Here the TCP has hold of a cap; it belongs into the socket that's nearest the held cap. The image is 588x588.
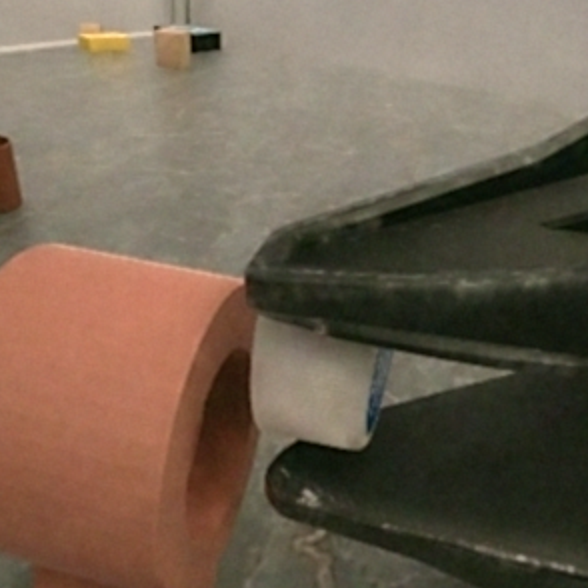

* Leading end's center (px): [285, 332]
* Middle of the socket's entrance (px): [223, 447]
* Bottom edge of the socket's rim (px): [204, 542]
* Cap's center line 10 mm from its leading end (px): [349, 344]
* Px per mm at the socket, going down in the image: 6.3
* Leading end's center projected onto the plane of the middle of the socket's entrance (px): [247, 324]
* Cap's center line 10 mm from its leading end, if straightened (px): [349, 345]
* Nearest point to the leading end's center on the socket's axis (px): [259, 456]
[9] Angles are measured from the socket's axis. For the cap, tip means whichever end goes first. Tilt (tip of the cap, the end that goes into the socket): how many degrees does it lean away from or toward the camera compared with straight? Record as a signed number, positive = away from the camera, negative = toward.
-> 3°
